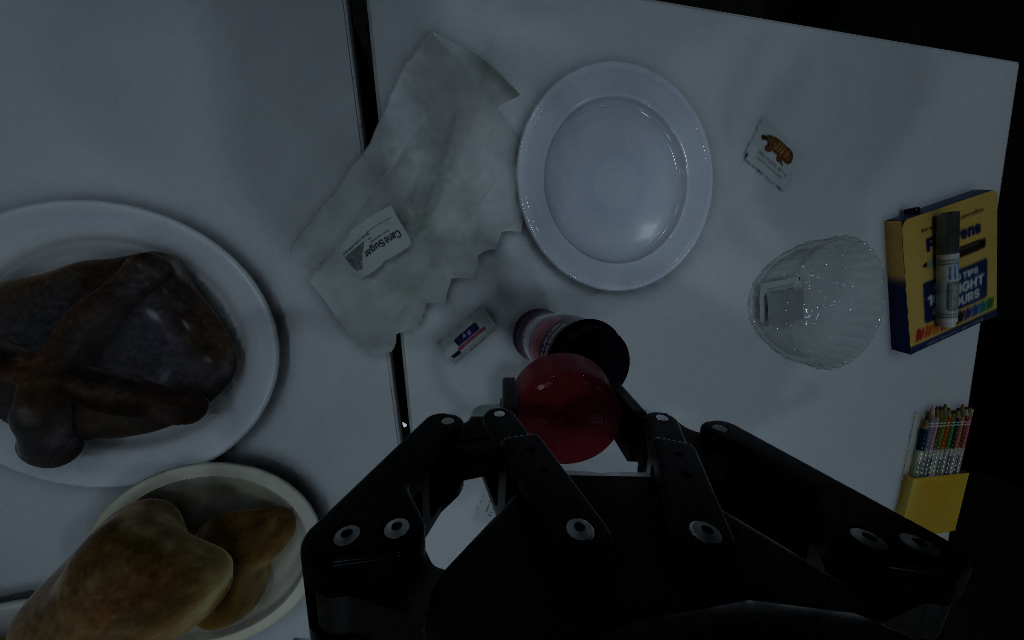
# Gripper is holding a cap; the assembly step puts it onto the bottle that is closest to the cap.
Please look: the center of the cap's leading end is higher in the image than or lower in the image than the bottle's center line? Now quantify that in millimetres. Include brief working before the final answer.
Leading end at (560, 396), bottle at (596, 364)
Gap along the axis ≈ 12.9 mm
Pushed straight on, it lands at (551, 388)
Its miss has a component of 20.0 px toward the bottom of the picture
Scale that way ≈ 1.75 px/mm
Offset = 20.0 / 1.75 = 11.4 mm
So: 11.4 mm lower

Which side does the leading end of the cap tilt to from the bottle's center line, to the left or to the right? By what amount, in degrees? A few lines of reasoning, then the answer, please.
Leading end at (560, 396)
20 mm back along its center line: (567, 421)
If it were straight, that would be at (577, 412)
The difference has a component of 9.4 px to the left
At about 2.09 px/mm, that's 9.4 / 2.09 = 4.5 mm
Its rear end leans asin(4.5 / 20) = 13° that way, so its leading end points to the right
So: 13° right

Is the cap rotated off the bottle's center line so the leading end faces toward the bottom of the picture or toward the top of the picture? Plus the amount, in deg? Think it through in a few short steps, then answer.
Leading end at (560, 396)
20 mm back along its center line: (567, 421)
If it were straight, that would be at (577, 412)
The difference has a component of 9.0 px toward the bottom of the picture
At about 2.14 px/mm, that's 9.0 / 2.14 = 4.2 mm
Its rear end leans asin(4.2 / 20) = 12° that way, so its leading end points toward the top of the picture
So: 12° up

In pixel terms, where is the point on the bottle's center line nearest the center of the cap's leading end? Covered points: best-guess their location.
(608, 371)
